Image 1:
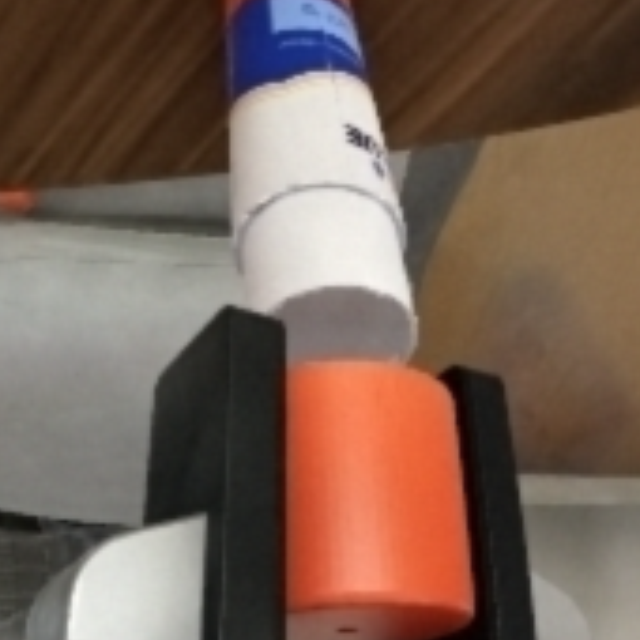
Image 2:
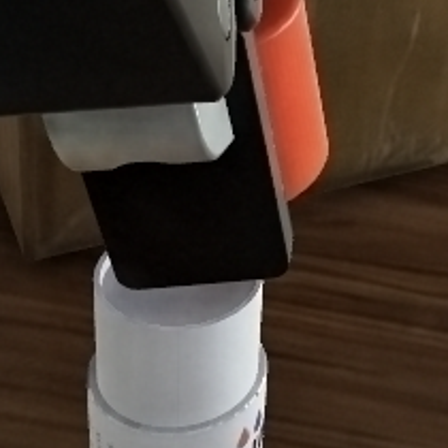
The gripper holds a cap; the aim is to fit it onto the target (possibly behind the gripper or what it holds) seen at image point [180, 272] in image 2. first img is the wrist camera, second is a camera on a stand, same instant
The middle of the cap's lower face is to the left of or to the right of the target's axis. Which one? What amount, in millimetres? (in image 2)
right, 6.5 mm
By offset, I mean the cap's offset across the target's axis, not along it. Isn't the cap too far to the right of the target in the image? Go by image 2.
Yes
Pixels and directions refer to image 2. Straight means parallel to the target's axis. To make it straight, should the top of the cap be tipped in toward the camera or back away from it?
It should be tipped 1.5 degrees back away from the camera.
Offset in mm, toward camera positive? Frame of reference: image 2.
-4.1 mm
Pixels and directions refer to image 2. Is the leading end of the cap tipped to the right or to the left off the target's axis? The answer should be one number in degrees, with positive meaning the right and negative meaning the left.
11.5
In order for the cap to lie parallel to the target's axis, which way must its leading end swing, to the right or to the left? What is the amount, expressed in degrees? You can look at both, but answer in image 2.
left, 11.5°
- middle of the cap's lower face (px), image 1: (338,413)
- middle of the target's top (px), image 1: (333,345)
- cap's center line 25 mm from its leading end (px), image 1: (347,623)
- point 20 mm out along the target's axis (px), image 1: (349,468)
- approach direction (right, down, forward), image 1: [-0.06, -0.58, 0.82]
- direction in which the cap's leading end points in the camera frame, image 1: [-0.02, -0.72, 0.69]
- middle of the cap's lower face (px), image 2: (231,159)
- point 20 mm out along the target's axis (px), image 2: (181,160)
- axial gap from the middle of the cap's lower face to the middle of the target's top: 17.2 mm
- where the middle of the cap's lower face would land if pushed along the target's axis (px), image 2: (228,253)
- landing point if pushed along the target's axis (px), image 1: (324,307)
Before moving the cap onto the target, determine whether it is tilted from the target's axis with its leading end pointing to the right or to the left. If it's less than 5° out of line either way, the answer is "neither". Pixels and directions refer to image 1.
neither
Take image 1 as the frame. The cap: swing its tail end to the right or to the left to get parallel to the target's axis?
right
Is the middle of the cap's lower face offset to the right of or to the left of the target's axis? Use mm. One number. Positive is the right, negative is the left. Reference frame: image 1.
-0.6
